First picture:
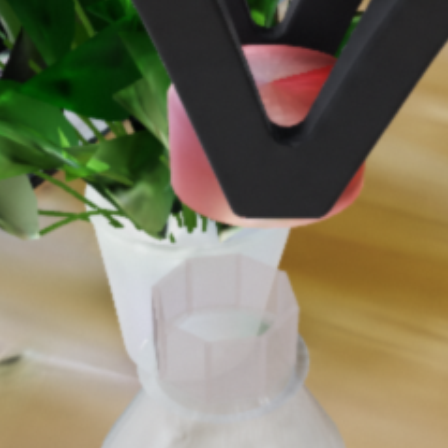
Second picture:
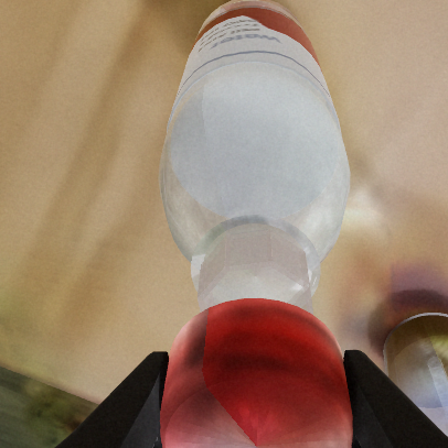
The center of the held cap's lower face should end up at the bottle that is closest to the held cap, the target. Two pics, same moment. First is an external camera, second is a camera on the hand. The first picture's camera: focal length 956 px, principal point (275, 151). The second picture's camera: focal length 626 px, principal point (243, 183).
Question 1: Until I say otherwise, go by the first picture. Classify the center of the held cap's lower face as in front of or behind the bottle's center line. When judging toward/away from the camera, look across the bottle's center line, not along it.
Behind

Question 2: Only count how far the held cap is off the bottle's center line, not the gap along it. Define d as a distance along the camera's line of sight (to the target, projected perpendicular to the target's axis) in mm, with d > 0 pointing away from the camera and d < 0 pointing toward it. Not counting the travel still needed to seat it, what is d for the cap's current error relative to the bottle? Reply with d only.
0.7

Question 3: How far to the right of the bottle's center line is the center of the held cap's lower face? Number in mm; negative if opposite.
7.1
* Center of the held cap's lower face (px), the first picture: (267, 173)
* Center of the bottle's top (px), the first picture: (224, 296)
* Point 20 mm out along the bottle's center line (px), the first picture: (225, 204)
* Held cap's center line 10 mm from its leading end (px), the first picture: (269, 121)
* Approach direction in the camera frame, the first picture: [-0.03, 0.86, 0.51]
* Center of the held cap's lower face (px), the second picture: (256, 368)
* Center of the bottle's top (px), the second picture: (255, 309)
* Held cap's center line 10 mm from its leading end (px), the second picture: (256, 411)
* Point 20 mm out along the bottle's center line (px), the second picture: (257, 374)
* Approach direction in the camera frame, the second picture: [0.00, -0.45, 0.89]
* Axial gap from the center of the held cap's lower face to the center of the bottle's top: 26.0 mm
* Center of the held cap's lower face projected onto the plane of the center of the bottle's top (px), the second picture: (254, 284)
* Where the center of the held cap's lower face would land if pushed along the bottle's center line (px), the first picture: (263, 294)
